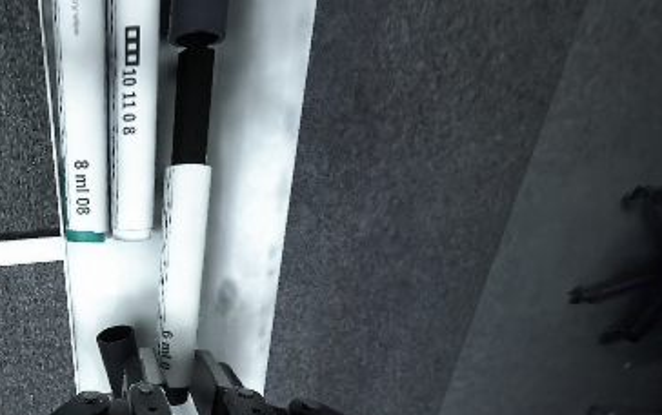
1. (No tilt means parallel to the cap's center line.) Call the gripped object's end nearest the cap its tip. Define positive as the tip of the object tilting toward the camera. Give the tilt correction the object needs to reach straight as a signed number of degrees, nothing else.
8

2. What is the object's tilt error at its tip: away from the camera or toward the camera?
The tip is off by 8° away from the camera.

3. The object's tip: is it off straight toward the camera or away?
Away, by 8°.

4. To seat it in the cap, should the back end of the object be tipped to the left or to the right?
left
